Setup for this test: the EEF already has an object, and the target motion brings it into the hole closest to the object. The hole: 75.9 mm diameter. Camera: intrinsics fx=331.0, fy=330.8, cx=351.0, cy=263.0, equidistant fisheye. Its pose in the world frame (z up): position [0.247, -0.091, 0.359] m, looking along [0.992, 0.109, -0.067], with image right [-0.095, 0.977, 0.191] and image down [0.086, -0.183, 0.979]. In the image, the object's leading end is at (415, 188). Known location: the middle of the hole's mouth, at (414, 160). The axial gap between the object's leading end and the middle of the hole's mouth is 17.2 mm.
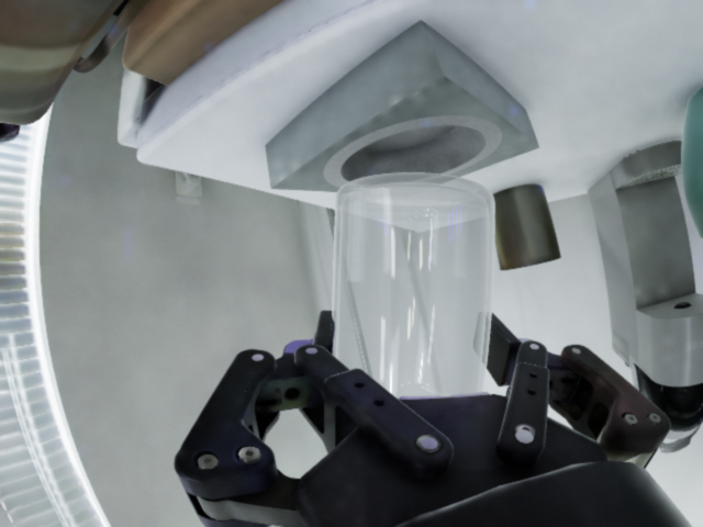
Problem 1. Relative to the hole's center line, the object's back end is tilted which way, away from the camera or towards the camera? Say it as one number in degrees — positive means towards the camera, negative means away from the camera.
-2.2
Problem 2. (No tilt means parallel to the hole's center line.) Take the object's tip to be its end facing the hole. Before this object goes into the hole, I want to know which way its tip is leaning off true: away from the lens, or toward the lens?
Toward the lens
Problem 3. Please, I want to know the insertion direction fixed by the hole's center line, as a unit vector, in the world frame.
[0.00, 0.00, -1.00]
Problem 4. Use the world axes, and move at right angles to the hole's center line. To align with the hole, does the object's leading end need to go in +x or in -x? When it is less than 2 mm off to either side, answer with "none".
+x
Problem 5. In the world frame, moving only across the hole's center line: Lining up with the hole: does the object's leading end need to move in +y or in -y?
+y
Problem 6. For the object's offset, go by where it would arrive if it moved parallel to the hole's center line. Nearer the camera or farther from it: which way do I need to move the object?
Farther from it.
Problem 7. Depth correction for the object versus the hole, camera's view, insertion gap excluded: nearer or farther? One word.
farther
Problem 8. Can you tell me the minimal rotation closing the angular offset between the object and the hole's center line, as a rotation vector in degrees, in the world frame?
[-12, -7, 0]
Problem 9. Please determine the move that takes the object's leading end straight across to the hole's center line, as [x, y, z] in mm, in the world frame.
[7.7, 6.2, 0.0]
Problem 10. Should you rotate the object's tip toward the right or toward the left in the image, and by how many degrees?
Toward the left, 13.5°
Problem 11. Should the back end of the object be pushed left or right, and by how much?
Right, 13.5°
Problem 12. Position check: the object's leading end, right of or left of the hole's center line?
left
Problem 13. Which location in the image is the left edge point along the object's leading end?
(344, 189)
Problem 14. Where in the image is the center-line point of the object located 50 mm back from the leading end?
(412, 295)
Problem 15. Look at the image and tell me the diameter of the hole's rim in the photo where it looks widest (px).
149 px
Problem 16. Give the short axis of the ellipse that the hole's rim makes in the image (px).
50 px
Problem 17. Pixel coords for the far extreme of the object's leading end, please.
(419, 200)
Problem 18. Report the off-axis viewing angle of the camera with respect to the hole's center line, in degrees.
71.0 degrees
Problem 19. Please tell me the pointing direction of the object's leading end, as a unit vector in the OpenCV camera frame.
[0.03, -1.00, -0.03]
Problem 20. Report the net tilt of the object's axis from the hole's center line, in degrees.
13.7 degrees
